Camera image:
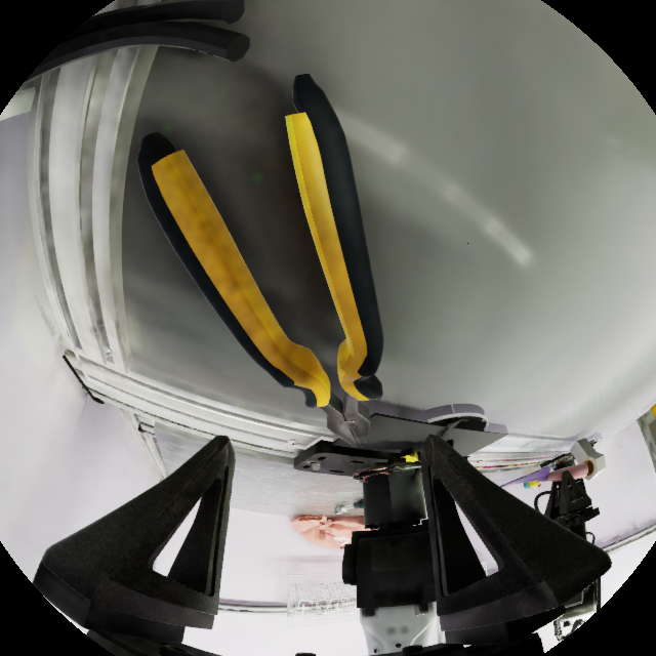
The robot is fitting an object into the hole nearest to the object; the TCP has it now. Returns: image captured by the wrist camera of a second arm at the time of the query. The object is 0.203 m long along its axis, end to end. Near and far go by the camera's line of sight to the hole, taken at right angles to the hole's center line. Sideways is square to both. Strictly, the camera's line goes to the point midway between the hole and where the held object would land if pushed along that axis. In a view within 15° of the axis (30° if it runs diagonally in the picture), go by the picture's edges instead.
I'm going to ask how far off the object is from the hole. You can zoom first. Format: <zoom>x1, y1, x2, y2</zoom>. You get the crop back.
<zoom>510, 400, 620, 510</zoom>
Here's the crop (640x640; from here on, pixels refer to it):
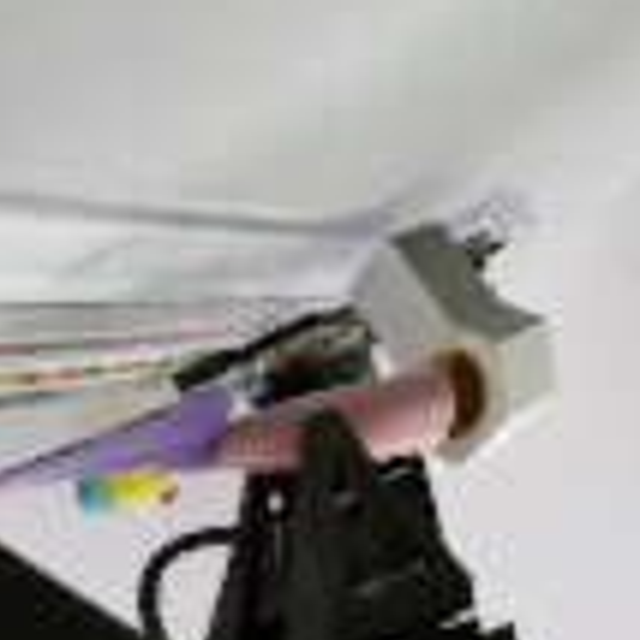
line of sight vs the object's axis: 43.8°
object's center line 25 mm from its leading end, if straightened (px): [390, 425]
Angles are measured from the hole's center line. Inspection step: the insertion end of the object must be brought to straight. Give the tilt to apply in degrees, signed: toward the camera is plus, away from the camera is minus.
-8.7°
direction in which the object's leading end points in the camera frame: [0.99, 0.04, -0.13]
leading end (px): [429, 406]
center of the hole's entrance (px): [452, 394]
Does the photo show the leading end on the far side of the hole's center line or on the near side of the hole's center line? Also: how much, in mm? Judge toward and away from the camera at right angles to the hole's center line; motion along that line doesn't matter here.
Unclear from this view: probably between 3.0 mm to the near side and 8.0 mm to the far side. A closer look or another angle would help.
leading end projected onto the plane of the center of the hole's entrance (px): [452, 394]
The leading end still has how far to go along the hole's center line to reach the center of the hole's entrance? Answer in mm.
Hard to tell at this size: about 0 to 61 mm. A closer look would settle it.
